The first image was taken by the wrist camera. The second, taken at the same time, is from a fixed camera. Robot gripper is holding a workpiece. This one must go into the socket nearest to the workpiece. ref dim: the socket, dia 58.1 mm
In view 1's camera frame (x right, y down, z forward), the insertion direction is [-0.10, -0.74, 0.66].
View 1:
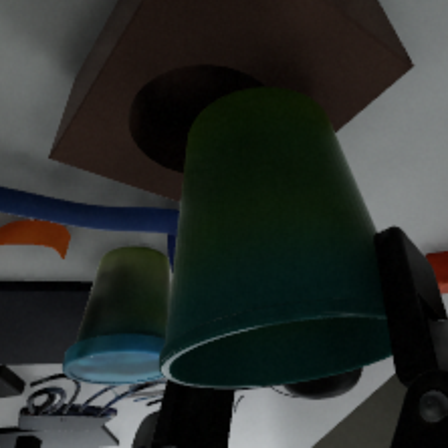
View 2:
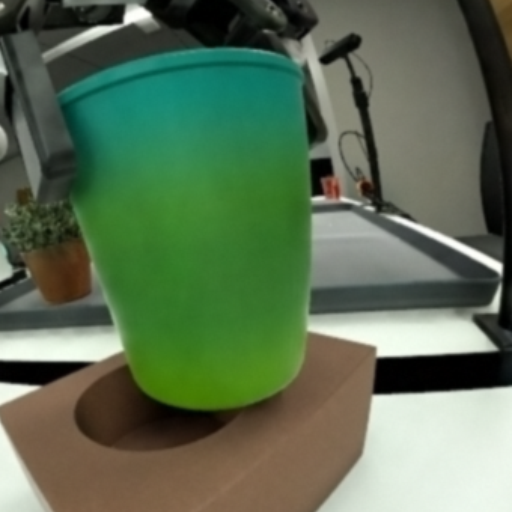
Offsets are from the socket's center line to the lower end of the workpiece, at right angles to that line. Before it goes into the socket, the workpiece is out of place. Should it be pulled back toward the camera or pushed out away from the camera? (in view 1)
Pushed out
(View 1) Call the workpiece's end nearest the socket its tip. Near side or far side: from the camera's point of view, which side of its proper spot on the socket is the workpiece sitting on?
Near side
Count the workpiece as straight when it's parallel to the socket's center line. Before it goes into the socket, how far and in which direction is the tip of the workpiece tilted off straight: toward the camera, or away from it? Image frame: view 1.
4° toward the camera
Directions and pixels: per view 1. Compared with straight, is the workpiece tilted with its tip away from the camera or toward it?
It's tilted with its tip toward the camera.
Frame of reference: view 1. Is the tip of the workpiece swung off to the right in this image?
No.
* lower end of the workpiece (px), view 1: (259, 136)
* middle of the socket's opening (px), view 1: (207, 127)
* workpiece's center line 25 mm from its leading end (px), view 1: (268, 192)
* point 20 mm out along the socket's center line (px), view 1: (207, 167)
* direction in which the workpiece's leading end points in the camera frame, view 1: [-0.13, -0.78, 0.61]
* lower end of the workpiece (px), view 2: (218, 360)
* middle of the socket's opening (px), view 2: (161, 392)
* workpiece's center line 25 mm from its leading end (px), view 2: (207, 281)
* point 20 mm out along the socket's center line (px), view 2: (149, 335)
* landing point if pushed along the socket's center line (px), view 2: (221, 386)
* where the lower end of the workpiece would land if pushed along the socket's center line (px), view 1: (257, 119)
